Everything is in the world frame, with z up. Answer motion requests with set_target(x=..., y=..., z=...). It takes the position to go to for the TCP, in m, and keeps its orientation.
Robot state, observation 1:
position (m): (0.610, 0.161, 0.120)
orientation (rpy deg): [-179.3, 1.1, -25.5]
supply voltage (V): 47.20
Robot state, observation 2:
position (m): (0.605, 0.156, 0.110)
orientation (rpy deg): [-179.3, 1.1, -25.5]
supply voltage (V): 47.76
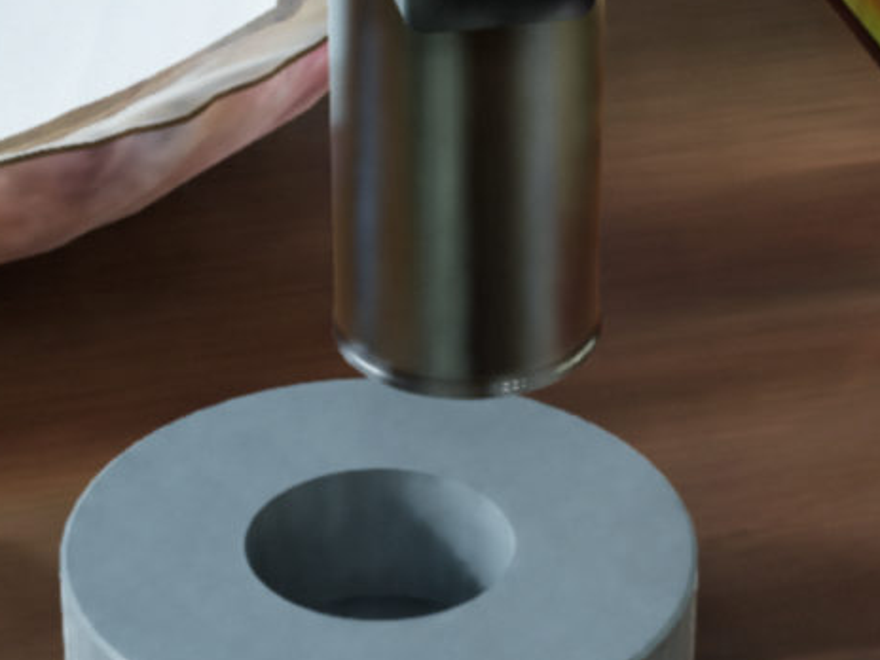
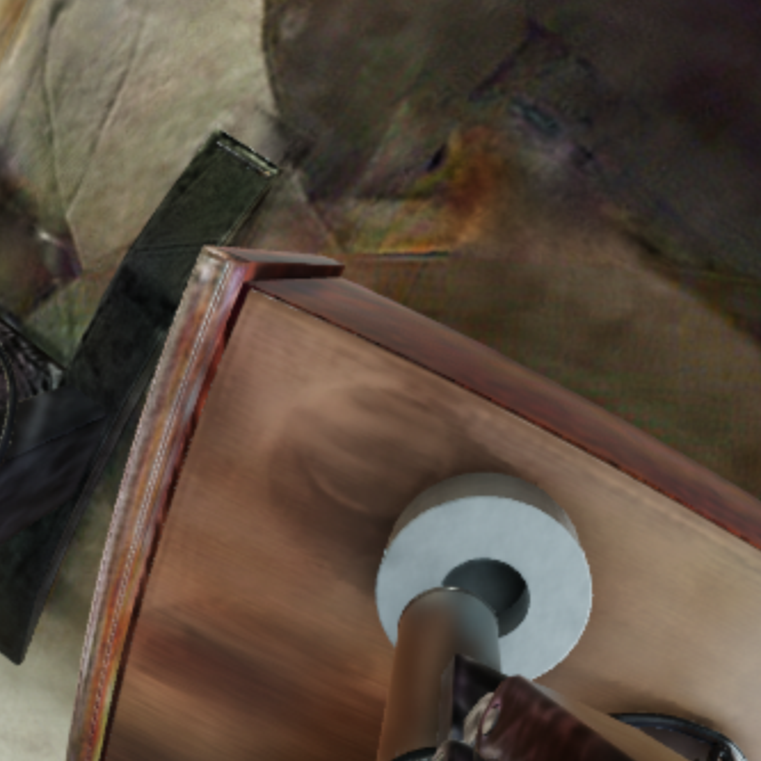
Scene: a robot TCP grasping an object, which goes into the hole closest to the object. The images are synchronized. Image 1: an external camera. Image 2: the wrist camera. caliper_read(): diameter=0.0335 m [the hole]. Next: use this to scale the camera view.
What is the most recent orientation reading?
[-179.3, 1.1, -25.5]
